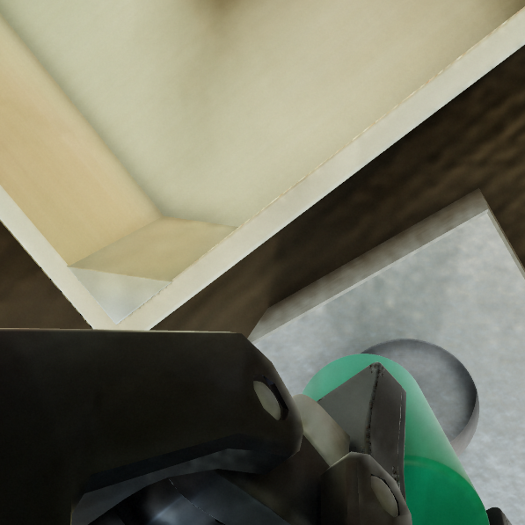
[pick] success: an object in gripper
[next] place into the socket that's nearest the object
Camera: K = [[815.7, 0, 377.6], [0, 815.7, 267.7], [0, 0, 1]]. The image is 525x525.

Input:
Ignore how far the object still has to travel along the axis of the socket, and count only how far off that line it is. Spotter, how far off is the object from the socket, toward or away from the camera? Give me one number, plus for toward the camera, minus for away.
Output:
+1.0 mm

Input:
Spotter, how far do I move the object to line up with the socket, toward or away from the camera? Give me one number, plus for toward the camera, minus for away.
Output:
-1.0 mm

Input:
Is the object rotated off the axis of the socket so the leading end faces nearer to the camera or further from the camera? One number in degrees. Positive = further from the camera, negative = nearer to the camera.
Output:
6

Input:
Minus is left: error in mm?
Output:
-9.8 mm

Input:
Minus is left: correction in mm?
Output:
9.8 mm

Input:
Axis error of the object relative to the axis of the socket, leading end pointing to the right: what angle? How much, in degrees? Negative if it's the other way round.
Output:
-9

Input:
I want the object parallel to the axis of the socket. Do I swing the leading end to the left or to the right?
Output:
Right
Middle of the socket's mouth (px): [405, 409]
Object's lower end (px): [361, 416]
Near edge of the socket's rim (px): [414, 339]
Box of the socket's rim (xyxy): [332, 338, 479, 476]
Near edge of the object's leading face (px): [367, 352]
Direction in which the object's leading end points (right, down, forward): [-0.10, -0.14, 0.98]
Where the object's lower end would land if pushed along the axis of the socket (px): [364, 399]
